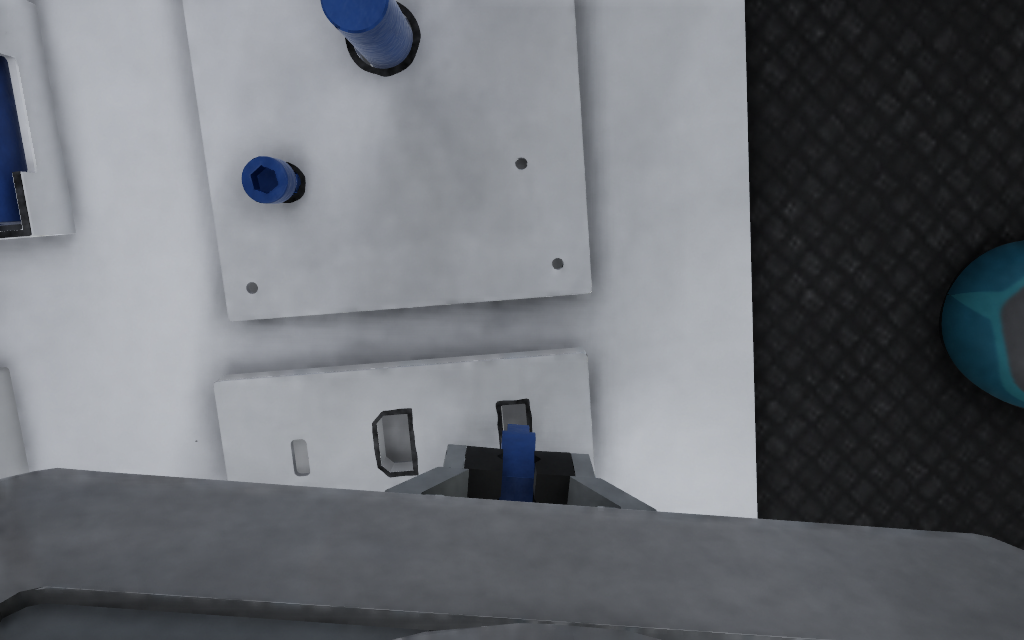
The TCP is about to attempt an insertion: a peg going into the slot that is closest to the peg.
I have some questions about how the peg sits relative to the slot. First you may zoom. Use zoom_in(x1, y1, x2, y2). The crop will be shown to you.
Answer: zoom_in(430, 380, 580, 530)
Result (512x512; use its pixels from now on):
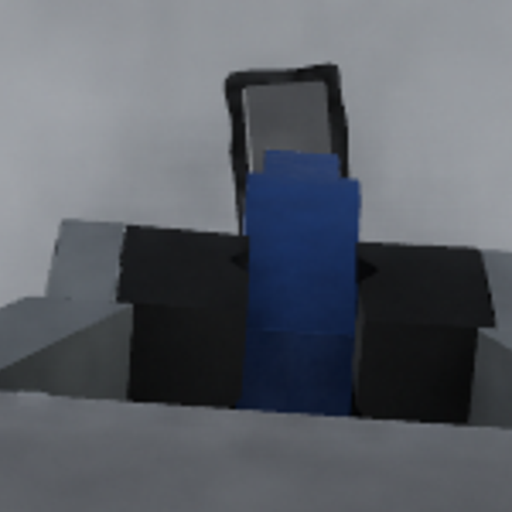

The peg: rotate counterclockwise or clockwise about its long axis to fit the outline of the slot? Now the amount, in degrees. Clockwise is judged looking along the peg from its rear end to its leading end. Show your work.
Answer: Across its leading end, its midline runs from [257, 250] to [330, 255]
Matched to the slot, that would run from [257, 255] to [330, 250]
So it's rolled about 8° clockwise
Answer: Counterclockwise, 8 degrees

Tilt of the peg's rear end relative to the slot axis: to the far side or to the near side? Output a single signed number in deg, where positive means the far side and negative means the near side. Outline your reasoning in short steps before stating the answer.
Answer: Leading end at [294, 252]
20 mm back along its center line: [294, 359]
If it were straight, that would be at [296, 344]
The difference has a component of 15.3 px to the far side
At about 12.52 px/mm, that's 15.3 / 12.52 = 1.2 mm
Its rear end leans asin(1.2 / 20) = 3° that way, so its leading end points to the near side
Answer: 3

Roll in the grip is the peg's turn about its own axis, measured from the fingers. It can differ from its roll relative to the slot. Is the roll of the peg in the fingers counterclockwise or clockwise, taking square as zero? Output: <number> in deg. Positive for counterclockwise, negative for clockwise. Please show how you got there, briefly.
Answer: Across its leading end, its midline runs from [257, 250] to [330, 255]
Square in the fingers, that would run from [257, 249] to [330, 255]
So it's rolled about 1° counterclockwise
Answer: 1

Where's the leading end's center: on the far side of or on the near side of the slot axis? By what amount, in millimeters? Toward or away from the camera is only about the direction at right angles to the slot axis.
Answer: Far side, 1.6 mm

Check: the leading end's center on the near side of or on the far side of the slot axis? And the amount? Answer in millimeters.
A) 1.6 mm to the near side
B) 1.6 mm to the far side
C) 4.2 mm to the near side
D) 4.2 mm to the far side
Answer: B

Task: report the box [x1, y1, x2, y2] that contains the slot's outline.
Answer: [241, 80, 342, 294]

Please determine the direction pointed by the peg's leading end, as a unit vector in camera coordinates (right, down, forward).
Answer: [0.01, -0.22, 0.98]

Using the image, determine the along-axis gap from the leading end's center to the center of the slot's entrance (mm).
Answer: 12.1 mm

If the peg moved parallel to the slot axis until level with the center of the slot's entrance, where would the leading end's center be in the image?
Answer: [293, 205]
